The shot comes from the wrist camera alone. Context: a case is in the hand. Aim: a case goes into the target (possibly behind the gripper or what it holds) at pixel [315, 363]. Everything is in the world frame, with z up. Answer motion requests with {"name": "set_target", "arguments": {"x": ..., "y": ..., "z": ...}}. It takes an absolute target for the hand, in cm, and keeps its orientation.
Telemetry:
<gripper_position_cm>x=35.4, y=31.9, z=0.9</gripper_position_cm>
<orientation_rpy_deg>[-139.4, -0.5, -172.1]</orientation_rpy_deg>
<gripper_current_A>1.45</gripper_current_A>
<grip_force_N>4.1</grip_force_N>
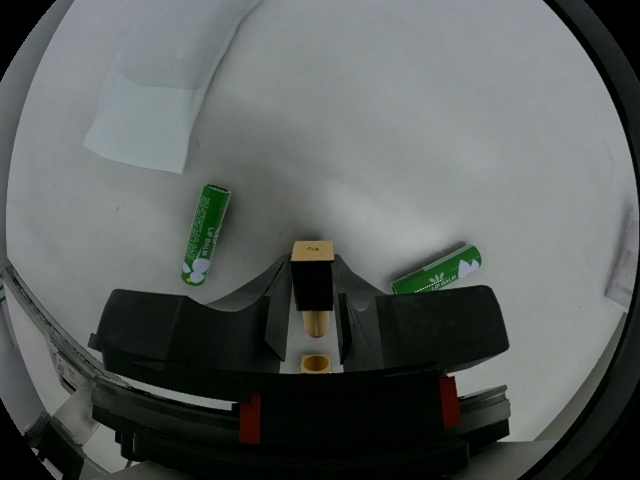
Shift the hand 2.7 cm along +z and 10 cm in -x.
{"name": "set_target", "arguments": {"x": 25.4, "y": 31.9, "z": 3.6}}

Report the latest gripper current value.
1.45 A
